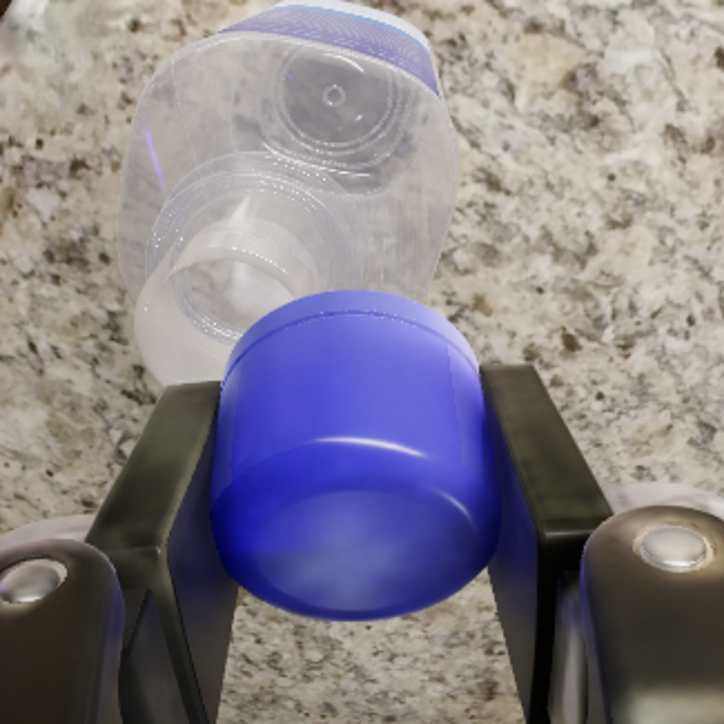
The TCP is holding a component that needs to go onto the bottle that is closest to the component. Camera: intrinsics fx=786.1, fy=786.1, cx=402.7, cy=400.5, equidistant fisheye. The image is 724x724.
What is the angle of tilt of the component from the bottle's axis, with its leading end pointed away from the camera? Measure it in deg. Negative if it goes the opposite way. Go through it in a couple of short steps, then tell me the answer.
Leading end at (351, 395)
20 mm back along its center line: (355, 529)
If it were straight, that would be at (340, 504)
The difference has a component of 23.0 px away from the camera
At about 7.67 px/mm, that's 23.0 / 7.67 = 3.0 mm
Its back end leans asin(3.0 / 20) = 9° that way, so its leading end points towards the camera
Final answer: -9
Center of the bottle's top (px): (225, 336)
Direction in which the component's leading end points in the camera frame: [-0.06, -0.68, 0.73]
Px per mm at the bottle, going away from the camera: 6.6
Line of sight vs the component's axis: 42 degrees
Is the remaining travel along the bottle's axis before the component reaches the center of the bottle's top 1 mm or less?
No
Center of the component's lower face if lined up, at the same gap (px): (208, 377)
